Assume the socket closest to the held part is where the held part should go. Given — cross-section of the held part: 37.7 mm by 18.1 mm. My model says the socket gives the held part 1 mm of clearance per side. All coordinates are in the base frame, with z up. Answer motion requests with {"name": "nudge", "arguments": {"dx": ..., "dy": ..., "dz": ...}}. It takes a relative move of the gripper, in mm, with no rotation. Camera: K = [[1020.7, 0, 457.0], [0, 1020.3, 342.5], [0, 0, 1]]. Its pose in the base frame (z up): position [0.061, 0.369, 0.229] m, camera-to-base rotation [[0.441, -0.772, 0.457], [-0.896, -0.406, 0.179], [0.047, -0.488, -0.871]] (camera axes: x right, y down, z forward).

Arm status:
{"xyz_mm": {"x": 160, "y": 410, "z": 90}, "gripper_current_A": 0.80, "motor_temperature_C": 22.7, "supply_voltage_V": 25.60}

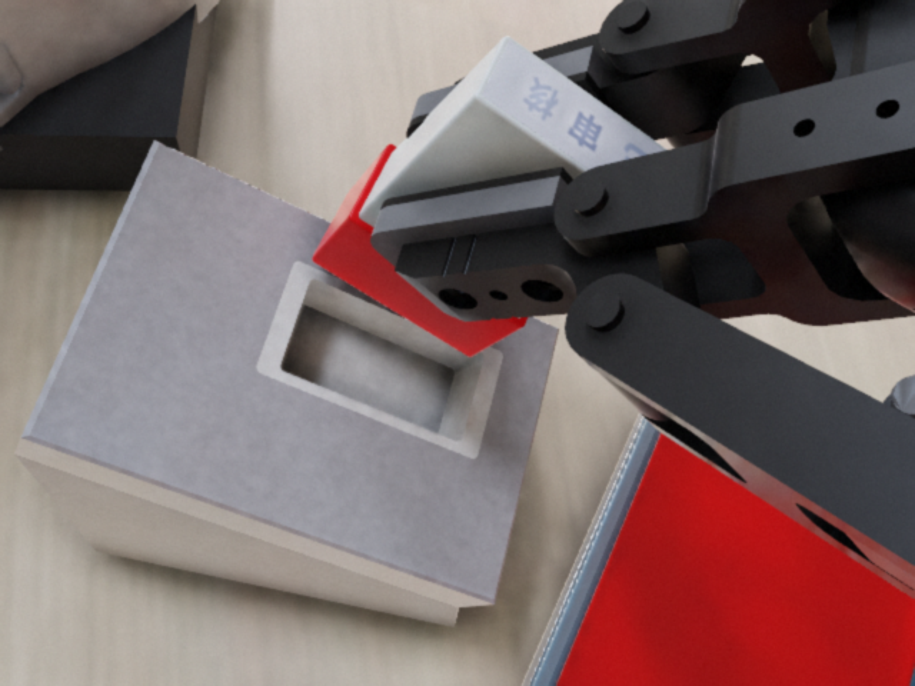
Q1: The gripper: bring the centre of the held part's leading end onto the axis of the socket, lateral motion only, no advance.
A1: {"name": "nudge", "arguments": {"dx": -17, "dy": -5, "dz": -3}}
